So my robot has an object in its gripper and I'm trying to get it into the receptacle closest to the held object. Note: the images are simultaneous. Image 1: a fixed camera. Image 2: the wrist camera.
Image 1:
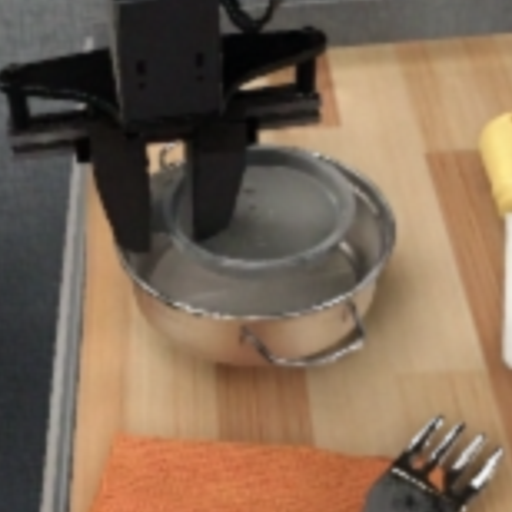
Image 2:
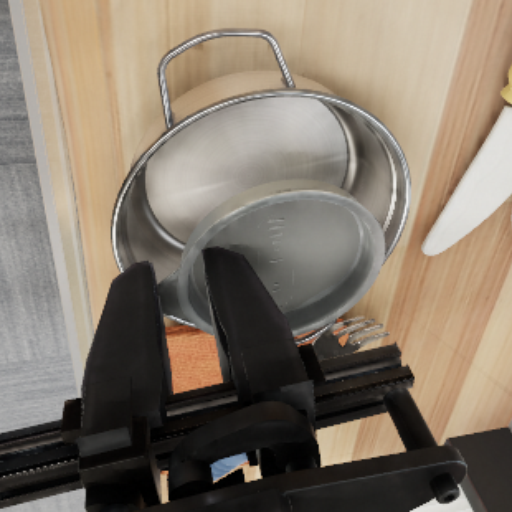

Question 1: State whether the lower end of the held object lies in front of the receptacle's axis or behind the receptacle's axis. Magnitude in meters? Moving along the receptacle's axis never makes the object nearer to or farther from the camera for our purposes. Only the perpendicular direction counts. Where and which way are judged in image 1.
in front, 0.0052 m

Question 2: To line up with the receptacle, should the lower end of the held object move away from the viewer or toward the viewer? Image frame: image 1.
away

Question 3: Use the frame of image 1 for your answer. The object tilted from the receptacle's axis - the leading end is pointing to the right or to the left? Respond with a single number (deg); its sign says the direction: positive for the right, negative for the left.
-1

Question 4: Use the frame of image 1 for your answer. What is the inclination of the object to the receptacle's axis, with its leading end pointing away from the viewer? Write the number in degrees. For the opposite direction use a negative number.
3

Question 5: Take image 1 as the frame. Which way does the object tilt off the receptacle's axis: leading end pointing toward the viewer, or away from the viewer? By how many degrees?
away, 3°

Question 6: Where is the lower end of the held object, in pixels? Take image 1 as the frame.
[256, 220]

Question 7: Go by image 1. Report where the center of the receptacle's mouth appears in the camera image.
[251, 224]

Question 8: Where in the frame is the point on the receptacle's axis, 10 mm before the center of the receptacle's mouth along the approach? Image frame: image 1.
[251, 201]

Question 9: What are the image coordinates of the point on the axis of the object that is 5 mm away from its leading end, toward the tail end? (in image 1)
[257, 209]

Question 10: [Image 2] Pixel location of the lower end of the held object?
[277, 254]

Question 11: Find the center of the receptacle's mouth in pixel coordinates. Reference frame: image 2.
[268, 229]

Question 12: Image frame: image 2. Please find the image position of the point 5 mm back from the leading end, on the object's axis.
[281, 267]

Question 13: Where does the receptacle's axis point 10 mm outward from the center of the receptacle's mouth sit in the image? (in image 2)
[276, 251]

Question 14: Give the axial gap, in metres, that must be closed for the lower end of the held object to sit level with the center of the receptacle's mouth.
0.0060 m

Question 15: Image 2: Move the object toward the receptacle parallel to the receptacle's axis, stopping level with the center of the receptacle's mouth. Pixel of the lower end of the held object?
[272, 241]

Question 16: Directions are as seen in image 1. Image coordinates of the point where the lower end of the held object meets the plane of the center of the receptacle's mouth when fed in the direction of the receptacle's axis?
[256, 233]
